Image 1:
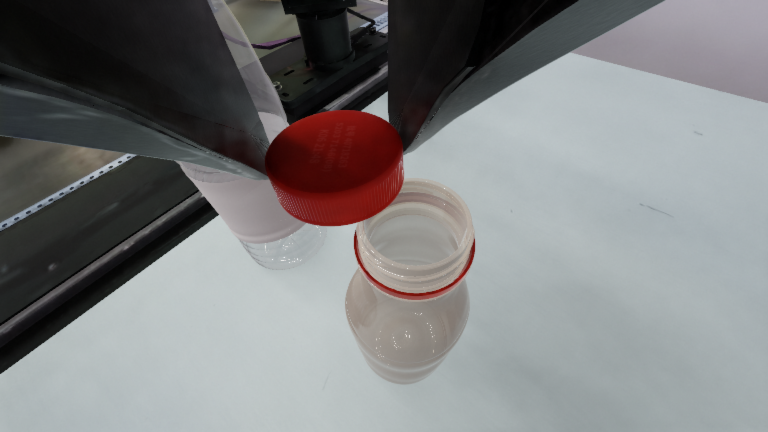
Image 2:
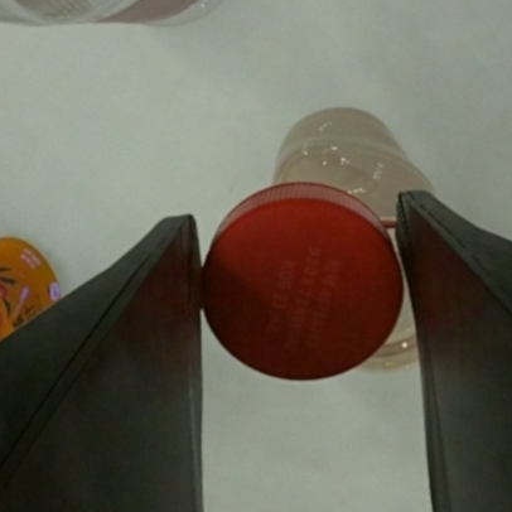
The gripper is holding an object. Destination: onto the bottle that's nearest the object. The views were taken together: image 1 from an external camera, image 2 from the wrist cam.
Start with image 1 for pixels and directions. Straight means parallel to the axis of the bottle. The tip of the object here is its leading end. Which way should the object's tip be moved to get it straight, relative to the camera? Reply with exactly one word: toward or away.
away

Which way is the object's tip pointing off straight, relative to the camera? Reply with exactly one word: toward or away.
toward

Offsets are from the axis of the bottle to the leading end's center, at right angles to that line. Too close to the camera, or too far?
Too far.

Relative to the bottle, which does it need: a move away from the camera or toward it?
toward

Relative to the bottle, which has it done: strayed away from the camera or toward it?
away

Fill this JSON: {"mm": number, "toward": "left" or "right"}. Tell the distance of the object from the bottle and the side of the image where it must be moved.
{"mm": 21.6, "toward": "right"}

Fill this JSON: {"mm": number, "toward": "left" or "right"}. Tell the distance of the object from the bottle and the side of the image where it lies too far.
{"mm": 21.6, "toward": "left"}

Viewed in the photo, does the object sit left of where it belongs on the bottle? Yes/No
Yes
